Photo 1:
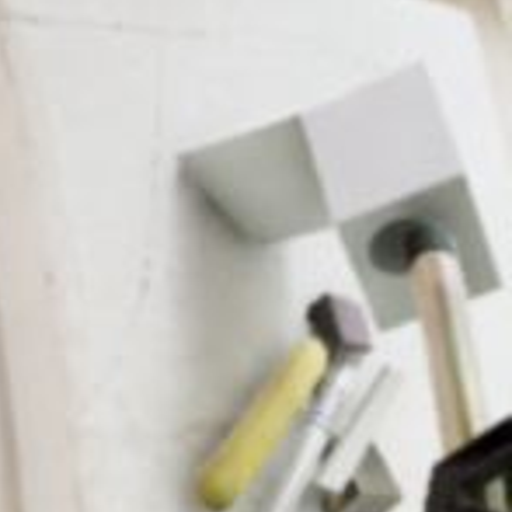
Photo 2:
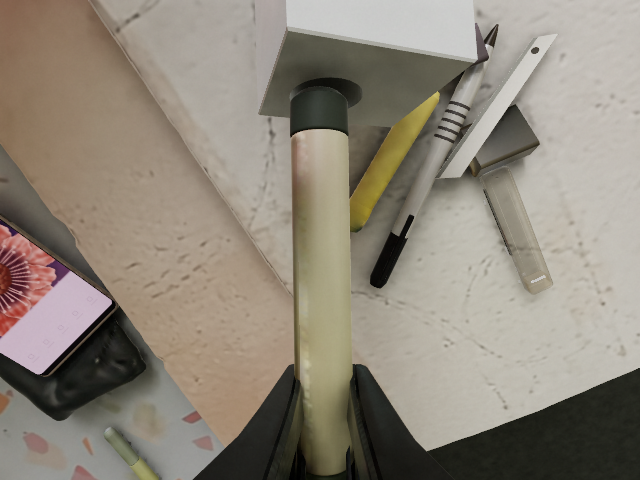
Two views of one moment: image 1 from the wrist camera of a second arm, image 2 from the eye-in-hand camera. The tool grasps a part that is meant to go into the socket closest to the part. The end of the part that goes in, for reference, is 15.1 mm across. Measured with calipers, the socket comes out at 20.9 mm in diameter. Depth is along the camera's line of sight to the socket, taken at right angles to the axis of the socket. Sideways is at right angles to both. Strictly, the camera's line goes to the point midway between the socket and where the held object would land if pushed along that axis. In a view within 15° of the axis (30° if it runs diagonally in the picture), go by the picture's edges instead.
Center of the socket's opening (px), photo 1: [401, 247]
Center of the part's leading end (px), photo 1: [426, 236]
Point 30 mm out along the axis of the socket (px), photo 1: [427, 336]
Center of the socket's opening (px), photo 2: [326, 97]
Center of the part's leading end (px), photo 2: [318, 95]
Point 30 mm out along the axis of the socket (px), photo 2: [330, 200]
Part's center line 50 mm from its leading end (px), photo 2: [321, 289]
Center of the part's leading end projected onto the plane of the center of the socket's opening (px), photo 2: [318, 80]
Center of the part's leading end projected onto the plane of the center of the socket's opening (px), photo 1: [422, 224]
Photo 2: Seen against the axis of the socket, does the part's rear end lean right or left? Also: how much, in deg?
Left, 1°
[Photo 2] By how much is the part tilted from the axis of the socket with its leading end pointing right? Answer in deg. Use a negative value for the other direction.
1
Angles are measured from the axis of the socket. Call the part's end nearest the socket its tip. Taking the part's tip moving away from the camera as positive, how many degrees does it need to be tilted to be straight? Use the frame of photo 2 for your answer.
3°
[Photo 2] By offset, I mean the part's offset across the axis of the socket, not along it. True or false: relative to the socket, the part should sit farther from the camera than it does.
True
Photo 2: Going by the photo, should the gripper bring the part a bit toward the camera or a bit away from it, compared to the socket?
A bit away from the camera, 9.4 mm.
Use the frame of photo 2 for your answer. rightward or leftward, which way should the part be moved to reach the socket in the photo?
rightward
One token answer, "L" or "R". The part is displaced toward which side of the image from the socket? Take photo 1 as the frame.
R
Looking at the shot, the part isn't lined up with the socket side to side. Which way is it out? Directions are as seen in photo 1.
Right
